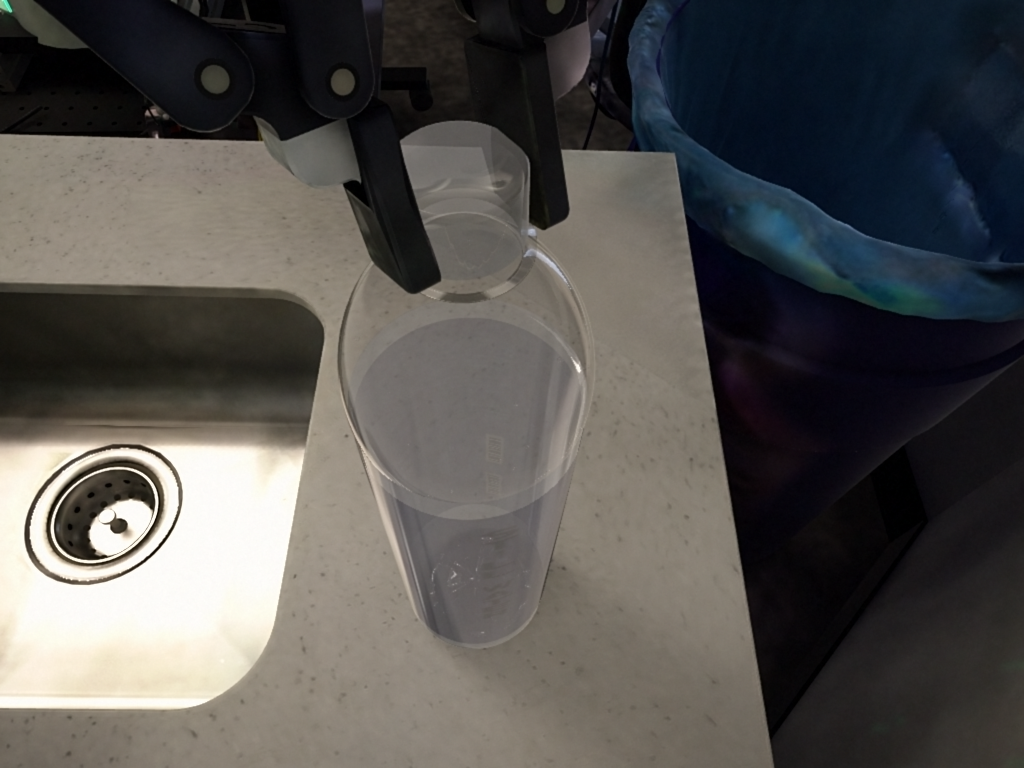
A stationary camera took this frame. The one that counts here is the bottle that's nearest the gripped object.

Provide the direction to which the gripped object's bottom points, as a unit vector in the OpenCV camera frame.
[0.00, 0.54, 0.84]

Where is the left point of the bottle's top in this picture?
(387, 241)

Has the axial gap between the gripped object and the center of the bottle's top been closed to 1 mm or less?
Yes

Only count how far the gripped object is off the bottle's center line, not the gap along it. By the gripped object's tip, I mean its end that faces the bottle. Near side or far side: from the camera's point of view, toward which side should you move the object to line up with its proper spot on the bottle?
Near side

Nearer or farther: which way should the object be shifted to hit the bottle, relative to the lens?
Nearer

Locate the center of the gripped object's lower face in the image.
(461, 229)

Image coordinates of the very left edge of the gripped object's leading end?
(394, 232)

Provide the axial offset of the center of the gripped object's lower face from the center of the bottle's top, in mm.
0.9

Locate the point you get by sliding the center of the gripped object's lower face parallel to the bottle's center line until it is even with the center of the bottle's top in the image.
(461, 232)

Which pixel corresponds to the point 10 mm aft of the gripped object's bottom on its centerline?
(458, 195)

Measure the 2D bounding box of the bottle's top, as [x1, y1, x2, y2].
[387, 186, 537, 297]

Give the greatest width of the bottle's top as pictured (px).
150

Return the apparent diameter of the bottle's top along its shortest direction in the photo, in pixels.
111

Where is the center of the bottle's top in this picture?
(463, 238)

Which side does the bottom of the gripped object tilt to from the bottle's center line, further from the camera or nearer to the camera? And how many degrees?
1° nearer
